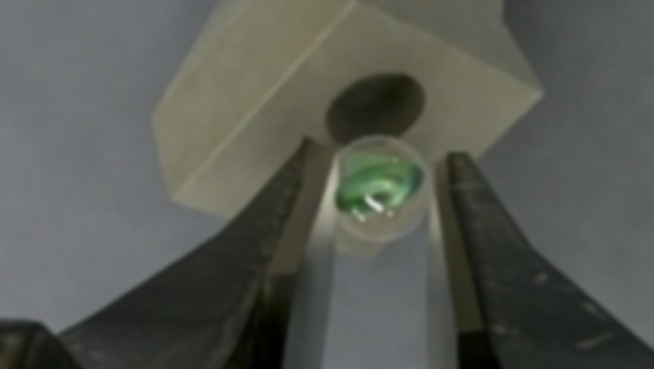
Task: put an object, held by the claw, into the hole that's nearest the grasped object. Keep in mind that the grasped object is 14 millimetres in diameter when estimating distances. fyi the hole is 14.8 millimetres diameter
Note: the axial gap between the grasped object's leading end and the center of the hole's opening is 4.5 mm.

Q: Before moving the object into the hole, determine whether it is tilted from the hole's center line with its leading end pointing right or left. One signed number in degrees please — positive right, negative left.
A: +3

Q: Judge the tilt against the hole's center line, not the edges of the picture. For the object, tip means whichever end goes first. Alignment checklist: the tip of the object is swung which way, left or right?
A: right

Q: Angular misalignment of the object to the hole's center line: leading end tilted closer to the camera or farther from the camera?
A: Closer

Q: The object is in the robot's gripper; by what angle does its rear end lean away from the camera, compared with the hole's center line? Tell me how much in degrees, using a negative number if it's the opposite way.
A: +9

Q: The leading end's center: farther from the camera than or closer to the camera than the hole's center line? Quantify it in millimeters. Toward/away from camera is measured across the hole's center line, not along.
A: Farther, 0.4 mm

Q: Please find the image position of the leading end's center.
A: (364, 145)

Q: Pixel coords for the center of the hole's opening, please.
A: (375, 111)

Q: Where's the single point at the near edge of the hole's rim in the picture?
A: (362, 78)

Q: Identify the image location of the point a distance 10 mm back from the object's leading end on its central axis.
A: (385, 207)

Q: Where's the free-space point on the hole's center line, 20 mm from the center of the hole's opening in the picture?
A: (423, 220)

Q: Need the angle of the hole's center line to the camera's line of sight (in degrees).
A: 49 degrees

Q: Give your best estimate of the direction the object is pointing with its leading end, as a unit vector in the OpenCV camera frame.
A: [-0.28, -0.77, 0.58]

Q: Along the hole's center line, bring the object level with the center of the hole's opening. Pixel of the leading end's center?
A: (354, 122)
